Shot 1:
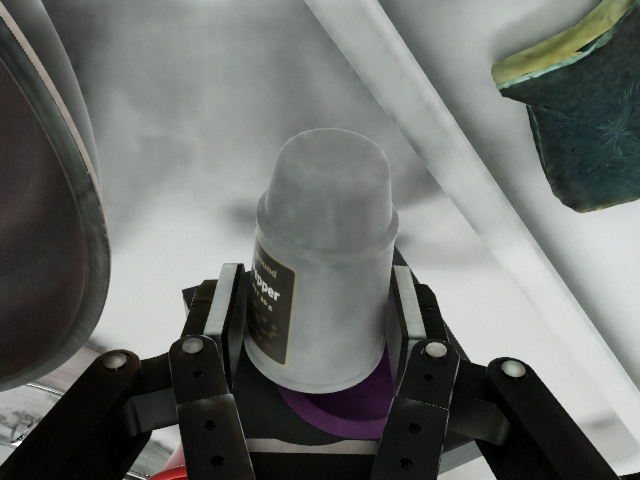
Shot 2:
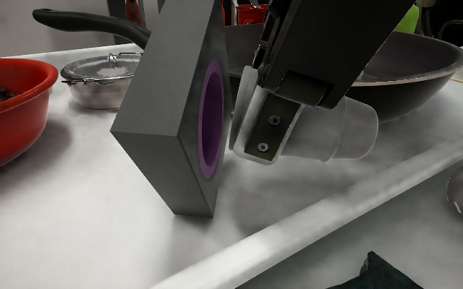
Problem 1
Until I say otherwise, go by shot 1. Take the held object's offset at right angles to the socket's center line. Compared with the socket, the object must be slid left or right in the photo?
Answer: Right

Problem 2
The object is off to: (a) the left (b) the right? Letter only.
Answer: a

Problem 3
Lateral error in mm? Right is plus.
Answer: -15 mm

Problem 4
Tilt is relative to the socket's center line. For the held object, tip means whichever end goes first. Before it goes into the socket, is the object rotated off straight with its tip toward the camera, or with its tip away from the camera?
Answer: It's rotated with its tip toward the camera.
